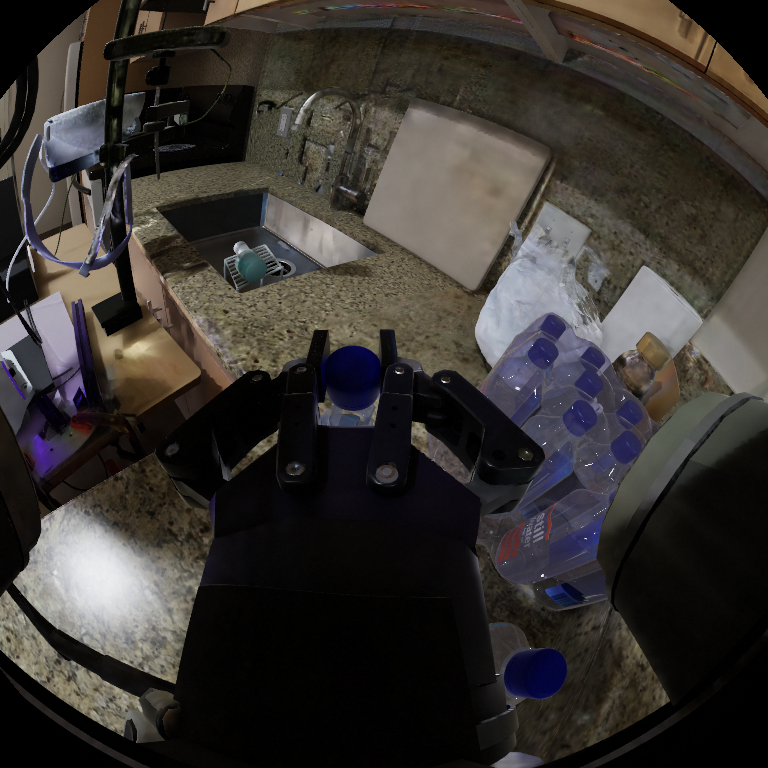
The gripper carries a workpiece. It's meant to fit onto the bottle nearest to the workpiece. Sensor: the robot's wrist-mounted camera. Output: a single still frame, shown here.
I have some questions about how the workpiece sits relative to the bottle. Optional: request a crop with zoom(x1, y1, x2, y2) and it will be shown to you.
zoom(310, 340, 420, 450)
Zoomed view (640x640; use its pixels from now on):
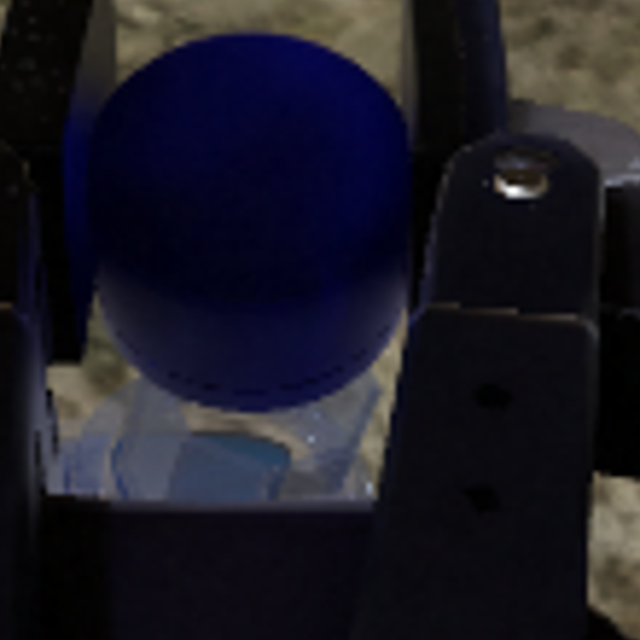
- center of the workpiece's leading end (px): (252, 277)
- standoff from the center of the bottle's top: 12.2 mm
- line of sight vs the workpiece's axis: 32.9°
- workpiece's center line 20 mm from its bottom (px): (249, 148)
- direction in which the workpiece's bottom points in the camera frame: [-0.07, 0.55, 0.83]

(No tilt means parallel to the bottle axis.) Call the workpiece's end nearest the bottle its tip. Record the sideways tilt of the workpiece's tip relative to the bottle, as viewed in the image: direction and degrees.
Right, 10.1°

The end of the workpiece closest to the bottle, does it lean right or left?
It leans right.
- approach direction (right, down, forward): [-0.28, 0.65, 0.71]
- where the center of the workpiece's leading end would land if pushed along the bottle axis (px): (225, 357)
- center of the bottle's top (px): (264, 377)

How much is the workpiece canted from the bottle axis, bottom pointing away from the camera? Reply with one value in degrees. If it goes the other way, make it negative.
11.3

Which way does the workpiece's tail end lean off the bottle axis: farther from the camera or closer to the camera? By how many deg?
closer, 11.3°
